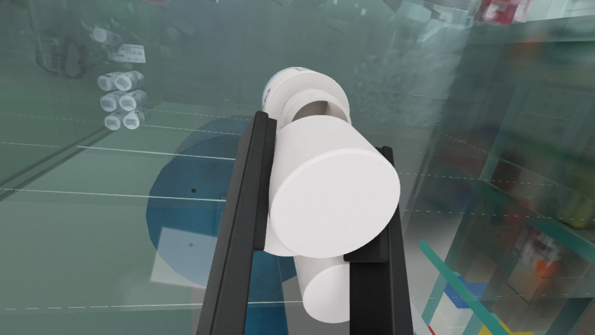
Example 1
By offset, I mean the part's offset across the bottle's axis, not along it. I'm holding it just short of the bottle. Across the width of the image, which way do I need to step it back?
To the right.
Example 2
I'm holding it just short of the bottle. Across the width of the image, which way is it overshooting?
To the left.
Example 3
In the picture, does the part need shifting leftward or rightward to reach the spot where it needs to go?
It needs shifting rightward.
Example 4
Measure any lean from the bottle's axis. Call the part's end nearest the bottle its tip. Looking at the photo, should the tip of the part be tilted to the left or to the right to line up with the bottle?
To the right.
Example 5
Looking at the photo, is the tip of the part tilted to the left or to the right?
To the left.
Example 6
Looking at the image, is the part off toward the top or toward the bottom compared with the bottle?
It's off toward the bottom of the image.
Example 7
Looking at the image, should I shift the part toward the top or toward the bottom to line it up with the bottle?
Shift it toward the top of the image.
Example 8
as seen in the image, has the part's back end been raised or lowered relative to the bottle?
it's been lowered.
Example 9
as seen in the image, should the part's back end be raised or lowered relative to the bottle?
it should be raised.
